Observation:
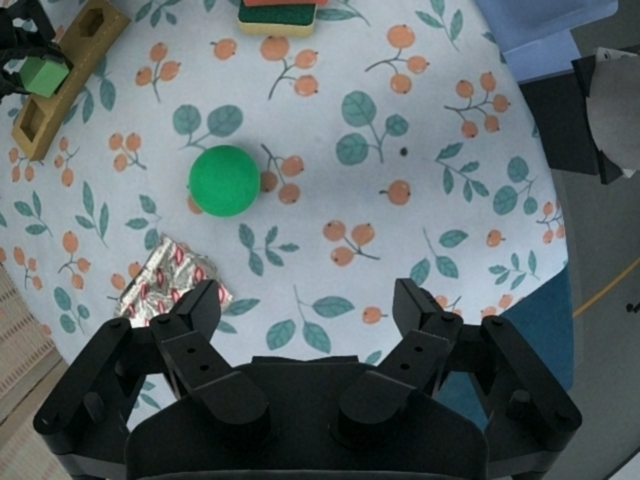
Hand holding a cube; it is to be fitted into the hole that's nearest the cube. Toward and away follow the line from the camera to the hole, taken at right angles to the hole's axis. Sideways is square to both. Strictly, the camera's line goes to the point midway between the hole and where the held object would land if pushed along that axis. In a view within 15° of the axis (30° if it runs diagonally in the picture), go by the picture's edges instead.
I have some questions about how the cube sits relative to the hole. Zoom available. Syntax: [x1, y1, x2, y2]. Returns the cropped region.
[0, 20, 110, 130]
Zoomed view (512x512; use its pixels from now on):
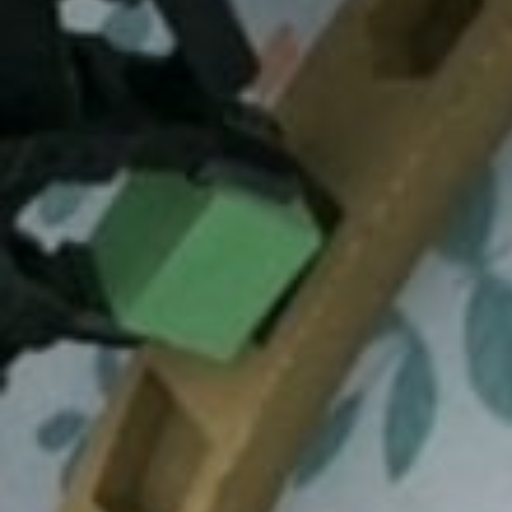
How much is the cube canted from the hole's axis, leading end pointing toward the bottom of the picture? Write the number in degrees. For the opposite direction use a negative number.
8
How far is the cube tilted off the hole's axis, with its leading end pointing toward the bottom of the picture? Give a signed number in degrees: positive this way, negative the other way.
8
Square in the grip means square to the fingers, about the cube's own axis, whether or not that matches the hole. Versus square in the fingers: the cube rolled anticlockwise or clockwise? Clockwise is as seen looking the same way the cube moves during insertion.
anticlockwise
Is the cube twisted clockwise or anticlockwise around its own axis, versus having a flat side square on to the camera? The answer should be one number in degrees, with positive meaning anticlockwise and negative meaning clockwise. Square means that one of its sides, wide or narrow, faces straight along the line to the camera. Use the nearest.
-22
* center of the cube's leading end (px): (252, 257)
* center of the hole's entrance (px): (267, 242)
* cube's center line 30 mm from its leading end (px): (170, 222)
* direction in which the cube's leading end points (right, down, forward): [-0.05, -0.14, 0.99]
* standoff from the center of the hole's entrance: 4.7 mm
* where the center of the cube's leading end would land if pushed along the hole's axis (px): (264, 260)
